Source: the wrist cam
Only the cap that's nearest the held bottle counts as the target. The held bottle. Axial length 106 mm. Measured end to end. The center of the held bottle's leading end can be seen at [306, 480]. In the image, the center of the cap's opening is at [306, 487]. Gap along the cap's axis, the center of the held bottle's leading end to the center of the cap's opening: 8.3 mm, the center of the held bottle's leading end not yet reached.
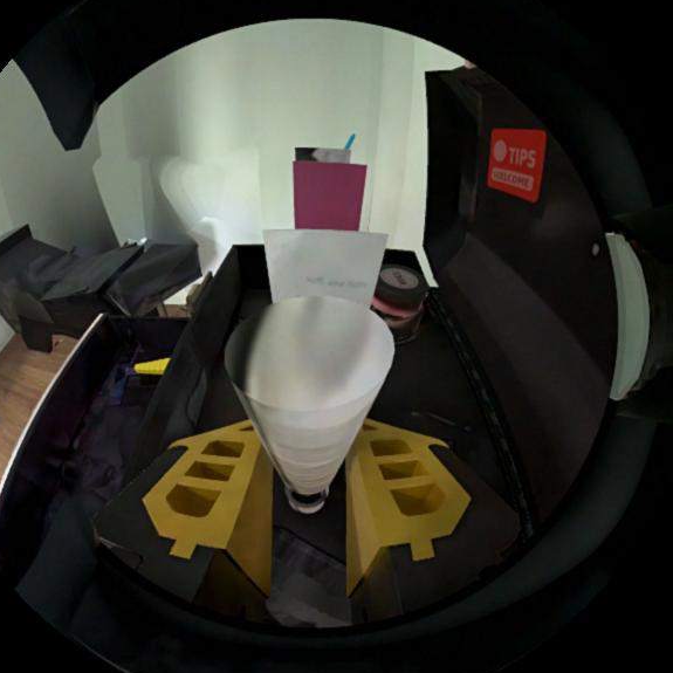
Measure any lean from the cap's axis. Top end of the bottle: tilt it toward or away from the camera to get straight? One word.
away
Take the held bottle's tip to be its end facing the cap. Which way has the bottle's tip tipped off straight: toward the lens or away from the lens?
Away from the lens, by 4°.
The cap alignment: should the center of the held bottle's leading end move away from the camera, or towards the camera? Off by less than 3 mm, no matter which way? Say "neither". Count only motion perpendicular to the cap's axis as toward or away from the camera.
neither
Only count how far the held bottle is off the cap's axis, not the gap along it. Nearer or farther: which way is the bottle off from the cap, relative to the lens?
Farther
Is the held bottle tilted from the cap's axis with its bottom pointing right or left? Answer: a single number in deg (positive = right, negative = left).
0
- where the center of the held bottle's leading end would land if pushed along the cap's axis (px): [306, 484]
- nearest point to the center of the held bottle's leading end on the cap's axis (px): [307, 483]
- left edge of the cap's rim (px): [289, 486]
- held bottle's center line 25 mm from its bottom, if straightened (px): [307, 464]
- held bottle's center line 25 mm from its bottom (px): [307, 467]
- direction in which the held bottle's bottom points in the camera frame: [-0.01, 0.72, 0.69]
